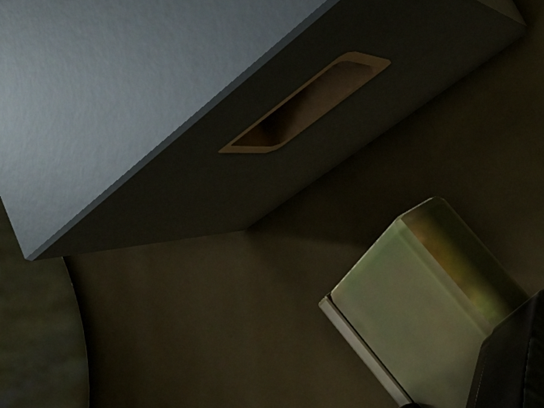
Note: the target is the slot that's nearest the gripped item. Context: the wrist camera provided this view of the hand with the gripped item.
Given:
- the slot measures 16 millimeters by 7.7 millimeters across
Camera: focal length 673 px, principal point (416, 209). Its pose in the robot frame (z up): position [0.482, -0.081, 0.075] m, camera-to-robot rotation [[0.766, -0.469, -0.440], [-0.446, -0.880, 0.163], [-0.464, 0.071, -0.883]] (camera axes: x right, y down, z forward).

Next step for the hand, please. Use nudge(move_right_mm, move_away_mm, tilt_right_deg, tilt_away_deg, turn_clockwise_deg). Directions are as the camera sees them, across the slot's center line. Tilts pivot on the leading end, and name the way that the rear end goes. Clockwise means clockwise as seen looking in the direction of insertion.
nudge(-0.1, 3.8, -14, 1, 15)

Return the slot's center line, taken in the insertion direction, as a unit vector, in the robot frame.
[0.00, 1.00, 0.00]

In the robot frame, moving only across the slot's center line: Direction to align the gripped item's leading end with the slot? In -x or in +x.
-x

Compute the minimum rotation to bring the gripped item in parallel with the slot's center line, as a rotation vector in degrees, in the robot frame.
[-7, 0, -12]
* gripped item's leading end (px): (376, 248)
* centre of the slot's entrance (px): (305, 107)
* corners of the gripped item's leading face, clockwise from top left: (395, 214), (440, 189), (361, 275), (316, 304)
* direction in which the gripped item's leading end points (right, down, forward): [-0.64, -0.75, 0.15]
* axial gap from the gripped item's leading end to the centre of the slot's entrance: 17.2 mm
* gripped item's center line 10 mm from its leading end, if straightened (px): (423, 345)
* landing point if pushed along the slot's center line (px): (300, 93)
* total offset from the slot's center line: 3.8 mm
